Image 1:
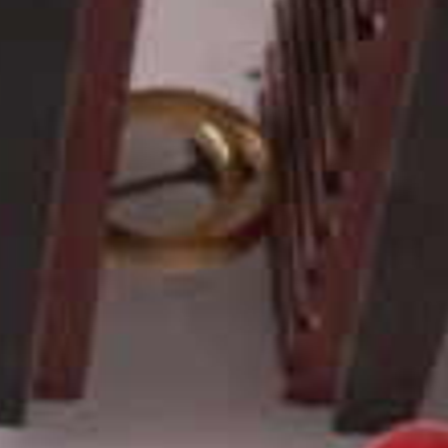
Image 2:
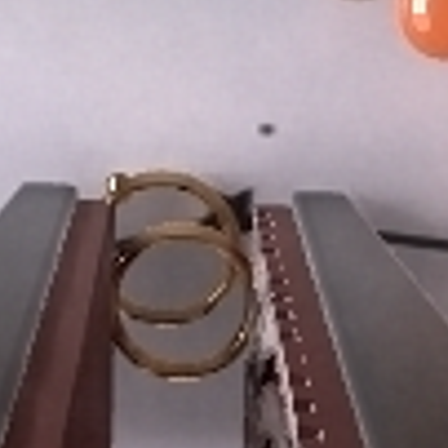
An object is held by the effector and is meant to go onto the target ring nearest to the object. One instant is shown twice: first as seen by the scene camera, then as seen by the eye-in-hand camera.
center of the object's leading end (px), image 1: [176, 190]
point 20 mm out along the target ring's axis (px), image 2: [136, 313]
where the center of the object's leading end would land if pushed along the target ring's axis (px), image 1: [175, 207]
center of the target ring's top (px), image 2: [159, 248]
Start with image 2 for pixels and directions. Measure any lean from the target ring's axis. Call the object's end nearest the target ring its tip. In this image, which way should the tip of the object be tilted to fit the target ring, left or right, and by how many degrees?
Right, 4 degrees
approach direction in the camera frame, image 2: [0.05, -0.39, 0.92]
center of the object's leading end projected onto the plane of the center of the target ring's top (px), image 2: [187, 291]
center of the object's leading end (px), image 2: [186, 296]
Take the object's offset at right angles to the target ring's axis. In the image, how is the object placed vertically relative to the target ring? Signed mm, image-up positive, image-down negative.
-3.5 mm
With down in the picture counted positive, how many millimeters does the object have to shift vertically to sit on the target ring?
-3.5 mm
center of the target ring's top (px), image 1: [132, 162]
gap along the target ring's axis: 1.6 mm
